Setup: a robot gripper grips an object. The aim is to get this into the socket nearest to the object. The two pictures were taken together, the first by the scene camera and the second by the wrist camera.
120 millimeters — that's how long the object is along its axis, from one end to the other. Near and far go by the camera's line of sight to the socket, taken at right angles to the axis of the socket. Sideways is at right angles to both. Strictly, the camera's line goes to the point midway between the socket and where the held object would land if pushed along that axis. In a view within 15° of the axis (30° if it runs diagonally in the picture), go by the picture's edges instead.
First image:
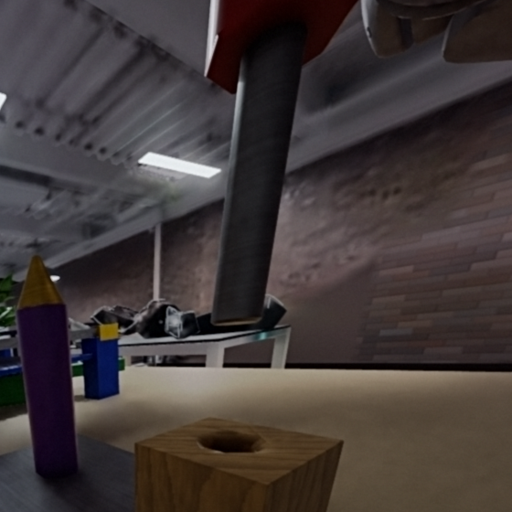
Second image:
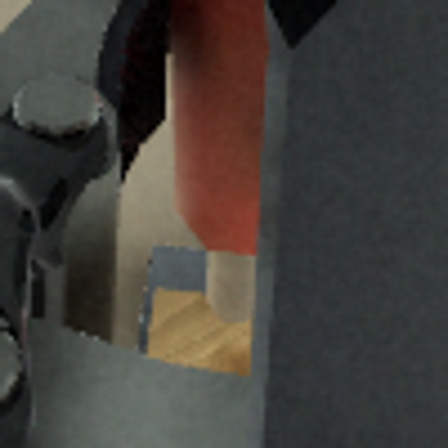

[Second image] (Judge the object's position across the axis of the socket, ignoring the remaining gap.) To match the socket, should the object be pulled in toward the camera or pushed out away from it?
Pulled in

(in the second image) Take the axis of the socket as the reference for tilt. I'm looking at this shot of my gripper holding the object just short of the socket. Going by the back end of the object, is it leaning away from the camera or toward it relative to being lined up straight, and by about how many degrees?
Toward the camera, 5°

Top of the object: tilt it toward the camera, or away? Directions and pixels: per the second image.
Away
